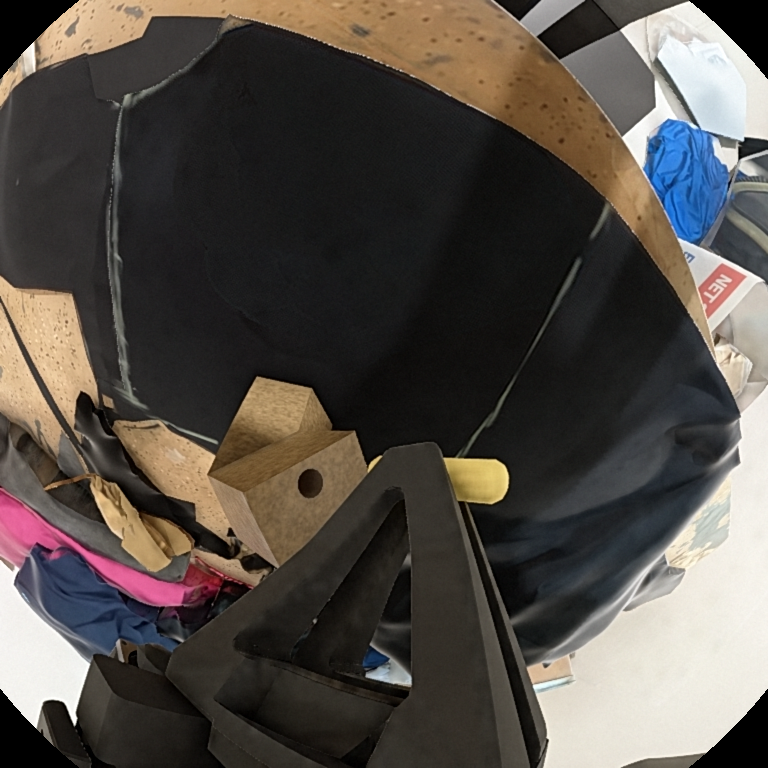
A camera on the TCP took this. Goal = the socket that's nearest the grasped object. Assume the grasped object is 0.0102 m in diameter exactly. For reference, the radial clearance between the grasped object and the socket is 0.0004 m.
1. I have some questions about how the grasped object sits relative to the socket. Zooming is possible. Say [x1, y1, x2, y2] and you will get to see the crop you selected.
[260, 330, 540, 610]
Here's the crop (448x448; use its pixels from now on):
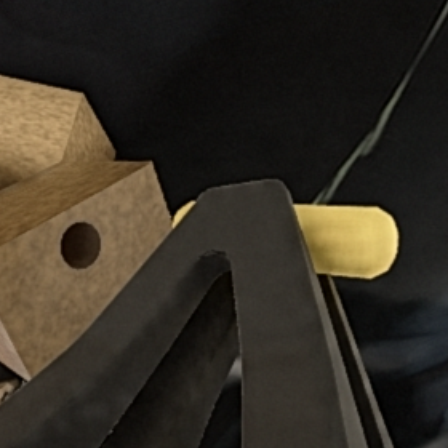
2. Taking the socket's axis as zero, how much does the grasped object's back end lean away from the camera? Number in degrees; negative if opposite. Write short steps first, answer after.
Leading end at (182, 226)
30 mm back along its center line: (335, 240)
If it were straight, that would be at (324, 239)
The difference has a component of 12.4 px further from the camera
At about 3.42 px/mm, that's 12.4 / 3.42 = 3.6 mm
Its back end leans asin(3.6 / 30) = 7° that way, so its leading end points nearer to the camera
=> 7
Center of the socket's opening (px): (81, 245)
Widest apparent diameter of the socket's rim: 48 px
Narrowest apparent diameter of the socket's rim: 40 px
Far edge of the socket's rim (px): (100, 248)
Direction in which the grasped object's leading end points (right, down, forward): [-0.79, 0.07, 0.61]
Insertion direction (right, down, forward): [-0.71, 0.10, 0.70]
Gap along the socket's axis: 32.5 mm
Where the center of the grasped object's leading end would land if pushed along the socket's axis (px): (84, 213)
